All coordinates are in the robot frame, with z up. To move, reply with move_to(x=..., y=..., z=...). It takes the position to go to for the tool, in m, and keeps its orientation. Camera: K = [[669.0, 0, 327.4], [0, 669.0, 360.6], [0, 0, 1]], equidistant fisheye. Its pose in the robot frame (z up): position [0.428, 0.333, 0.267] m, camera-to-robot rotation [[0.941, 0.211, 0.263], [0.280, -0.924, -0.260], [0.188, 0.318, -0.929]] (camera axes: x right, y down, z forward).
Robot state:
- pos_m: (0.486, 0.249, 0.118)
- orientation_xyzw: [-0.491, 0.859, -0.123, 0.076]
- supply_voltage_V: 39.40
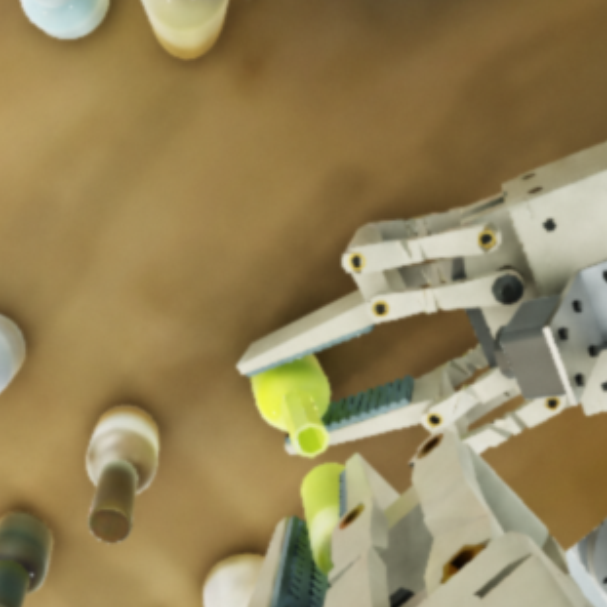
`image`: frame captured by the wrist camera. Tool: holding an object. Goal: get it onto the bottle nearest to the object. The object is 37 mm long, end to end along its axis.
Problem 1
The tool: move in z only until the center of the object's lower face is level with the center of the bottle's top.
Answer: move_to(x=0.486, y=0.249, z=0.085)
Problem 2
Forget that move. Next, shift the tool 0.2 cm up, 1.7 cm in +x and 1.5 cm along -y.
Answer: move_to(x=0.503, y=0.234, z=0.120)
